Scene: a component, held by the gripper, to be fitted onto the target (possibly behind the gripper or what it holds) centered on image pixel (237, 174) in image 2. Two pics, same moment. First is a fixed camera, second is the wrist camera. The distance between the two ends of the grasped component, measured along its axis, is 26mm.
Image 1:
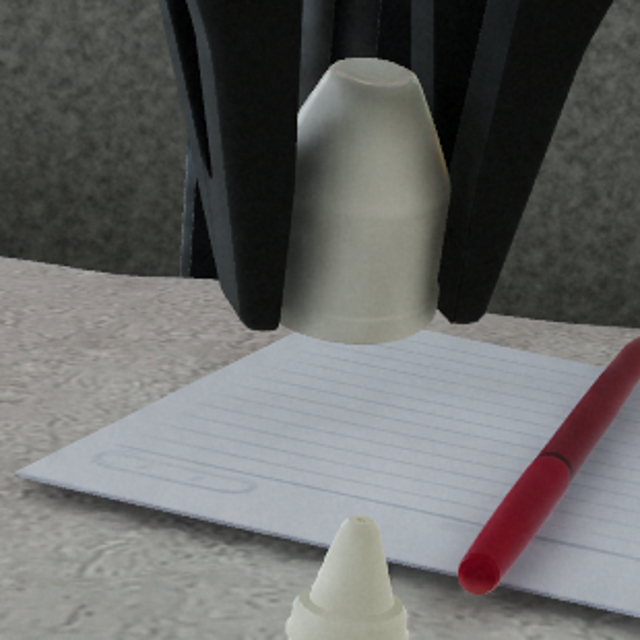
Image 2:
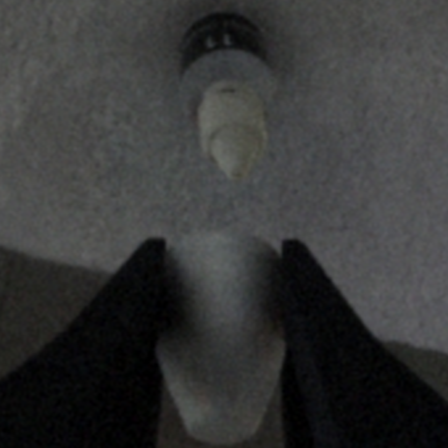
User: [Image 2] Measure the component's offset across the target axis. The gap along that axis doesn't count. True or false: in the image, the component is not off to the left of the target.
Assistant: False
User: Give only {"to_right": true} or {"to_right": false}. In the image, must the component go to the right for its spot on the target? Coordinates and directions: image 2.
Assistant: {"to_right": true}
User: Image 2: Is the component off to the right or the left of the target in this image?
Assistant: The left
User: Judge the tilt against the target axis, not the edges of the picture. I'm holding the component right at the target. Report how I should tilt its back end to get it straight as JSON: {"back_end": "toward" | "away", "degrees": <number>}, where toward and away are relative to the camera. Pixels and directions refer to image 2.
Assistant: {"back_end": "toward", "degrees": 13}
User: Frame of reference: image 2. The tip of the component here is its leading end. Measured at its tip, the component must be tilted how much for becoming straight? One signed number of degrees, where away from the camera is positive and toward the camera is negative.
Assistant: +13°
